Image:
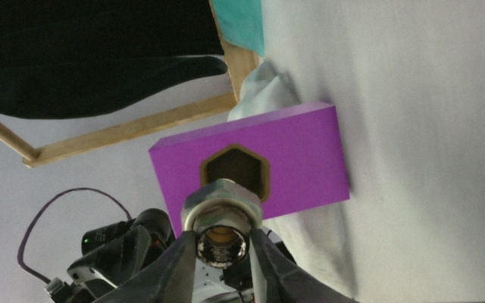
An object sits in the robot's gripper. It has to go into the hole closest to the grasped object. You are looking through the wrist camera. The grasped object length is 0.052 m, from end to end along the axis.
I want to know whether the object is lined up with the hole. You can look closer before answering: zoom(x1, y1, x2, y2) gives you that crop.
zoom(150, 90, 320, 260)
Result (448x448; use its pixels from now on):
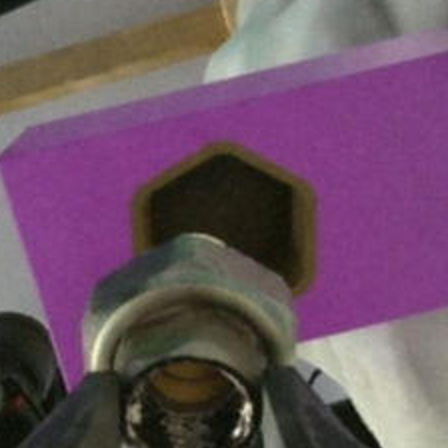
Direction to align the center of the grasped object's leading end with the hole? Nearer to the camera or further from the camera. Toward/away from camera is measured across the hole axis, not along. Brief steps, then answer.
Leading end at [194, 269], hole at [224, 240]
Gap along the axis ≈ 27.2 mm
Pushed straight in, it lands at [194, 232]
Its miss has a component of 9.9 px nearer to the camera
Scale that way ≈ 3.62 px/mm
Offset = 9.9 / 3.62 = 2.7 mm
=> Further
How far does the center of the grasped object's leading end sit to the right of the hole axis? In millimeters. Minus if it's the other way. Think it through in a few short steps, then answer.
Leading end at [194, 269], hole at [224, 240]
Gap along the axis ≈ 27.2 mm
Pushed straight in, it lands at [194, 232]
Its miss has a component of 30.0 px to the left
Scale that way ≈ 3.81 px/mm
Offset = 30.0 / 3.81 = 7.9 mm
=> -7.9
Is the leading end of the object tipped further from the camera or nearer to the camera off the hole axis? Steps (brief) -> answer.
If it were straight, the object would be seen about 21° from end-on
It's seen about 29° from end-on
Its tail end leans 29 - 21 = 8° further from the camera, so its leading end points nearer to the camera
=> Nearer
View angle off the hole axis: 19°
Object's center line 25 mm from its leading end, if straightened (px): [193, 315]
